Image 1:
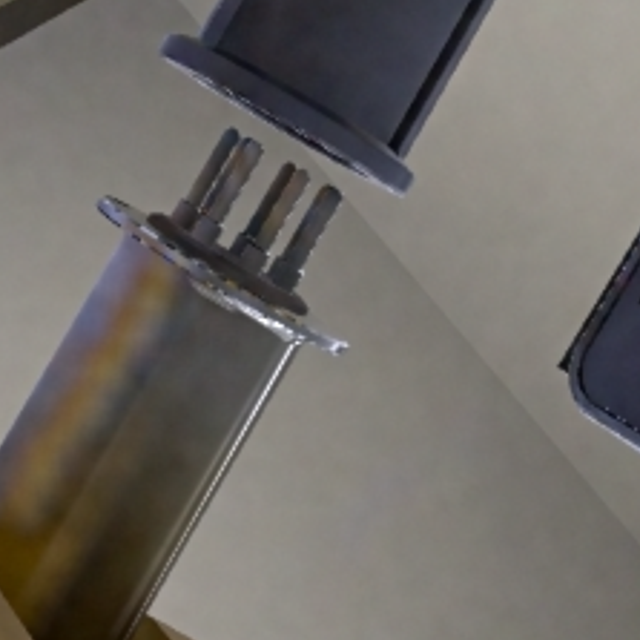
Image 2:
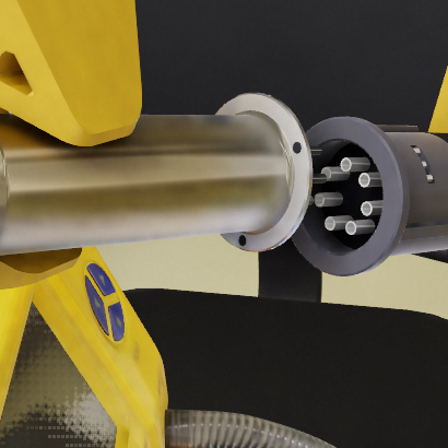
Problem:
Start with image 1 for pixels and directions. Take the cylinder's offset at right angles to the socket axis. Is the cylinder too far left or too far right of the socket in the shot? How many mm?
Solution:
Right, 2.6 mm
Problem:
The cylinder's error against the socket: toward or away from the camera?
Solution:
Toward
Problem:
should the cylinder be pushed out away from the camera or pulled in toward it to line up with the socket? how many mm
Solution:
pushed out away from the camera, 7.8 mm
